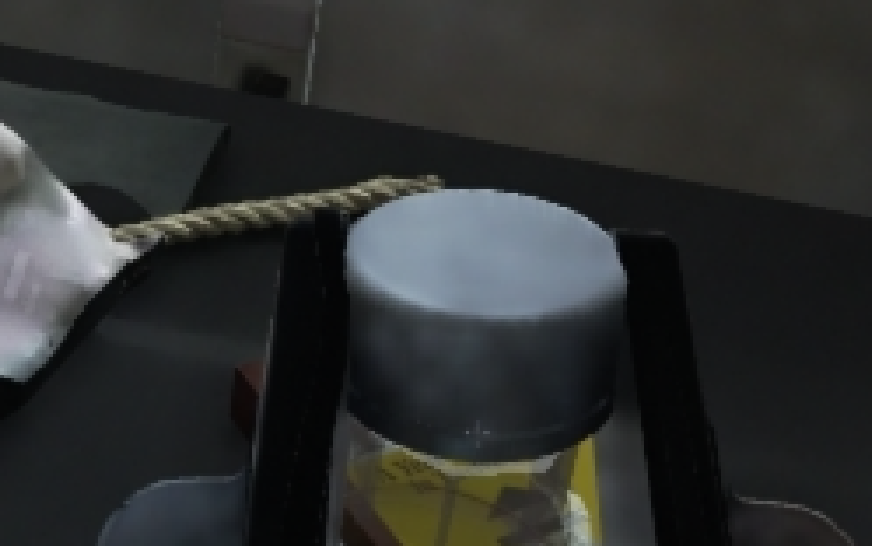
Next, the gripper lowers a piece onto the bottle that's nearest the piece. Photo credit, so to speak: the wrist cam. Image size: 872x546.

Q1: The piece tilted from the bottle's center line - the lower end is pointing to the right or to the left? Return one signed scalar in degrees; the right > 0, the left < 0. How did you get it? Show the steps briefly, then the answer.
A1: Lower end at [474, 374]
10 mm back along its center line: [481, 284]
If it were straight, that would be at [491, 287]
The difference has a component of 10.6 px to the left
At about 10.27 px/mm, that's 10.6 / 10.27 = 1.0 mm
Its top leans asin(1.0 / 10) = 6° that way, so its lower end points to the right
=> 6
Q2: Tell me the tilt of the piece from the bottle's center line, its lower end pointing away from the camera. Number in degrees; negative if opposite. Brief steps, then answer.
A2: If it were straight, the piece would be seen about 56° from end-on
It's seen about 57° from end-on
Its top leans 57 - 56 = 1° further from the camera, so its lower end points nearer to the camera
=> -1
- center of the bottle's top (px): [467, 400]
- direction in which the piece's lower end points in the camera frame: [-0.06, 0.96, 0.28]
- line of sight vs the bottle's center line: 55°
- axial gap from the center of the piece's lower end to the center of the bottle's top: 2.1 mm
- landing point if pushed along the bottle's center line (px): [471, 391]
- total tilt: 6°
